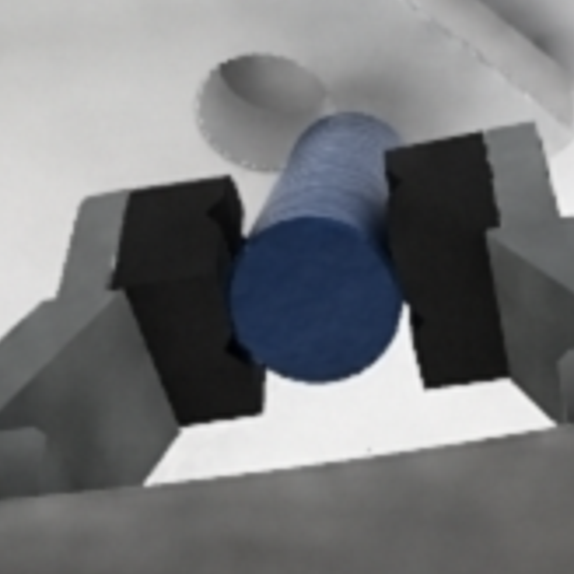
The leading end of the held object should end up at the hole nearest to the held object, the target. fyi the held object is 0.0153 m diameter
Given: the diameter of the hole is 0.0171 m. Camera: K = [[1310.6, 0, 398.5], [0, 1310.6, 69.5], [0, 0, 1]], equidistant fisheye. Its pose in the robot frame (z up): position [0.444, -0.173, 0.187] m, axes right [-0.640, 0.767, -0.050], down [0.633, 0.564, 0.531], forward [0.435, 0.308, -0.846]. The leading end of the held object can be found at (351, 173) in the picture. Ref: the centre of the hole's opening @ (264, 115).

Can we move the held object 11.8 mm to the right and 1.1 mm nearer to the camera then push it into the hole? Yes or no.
No. That move goes the wrong way. Tilt the held object's back end 3 deg to the right and 23 deg further from the camera, pivoting on its leading end. Move the held object 11.8 mm to the left and 1.1 mm nearer to the camera. Then guide it straight in.
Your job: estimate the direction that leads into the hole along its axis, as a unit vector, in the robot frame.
[0.00, 0.00, -1.00]
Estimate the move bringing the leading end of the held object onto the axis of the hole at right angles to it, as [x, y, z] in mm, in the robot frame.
[4.7, -10.9, 0.0]
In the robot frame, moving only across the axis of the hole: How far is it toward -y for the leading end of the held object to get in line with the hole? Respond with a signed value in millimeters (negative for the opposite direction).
+10.9
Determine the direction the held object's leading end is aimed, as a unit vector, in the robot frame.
[0.31, 0.24, -0.92]
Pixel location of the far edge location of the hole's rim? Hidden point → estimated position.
(255, 170)
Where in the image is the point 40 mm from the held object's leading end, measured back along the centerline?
(322, 272)
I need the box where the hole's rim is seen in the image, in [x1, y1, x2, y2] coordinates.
[195, 56, 334, 171]
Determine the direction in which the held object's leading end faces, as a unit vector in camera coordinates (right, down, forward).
[0.03, -0.15, 0.99]
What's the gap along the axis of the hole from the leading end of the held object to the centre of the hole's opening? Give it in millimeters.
6.9 mm
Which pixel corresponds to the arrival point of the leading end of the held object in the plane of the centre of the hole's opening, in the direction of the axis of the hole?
(355, 140)
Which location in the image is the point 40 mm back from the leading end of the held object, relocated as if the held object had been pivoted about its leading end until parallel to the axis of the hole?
(319, 414)
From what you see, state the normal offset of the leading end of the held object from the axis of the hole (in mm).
11.9 mm
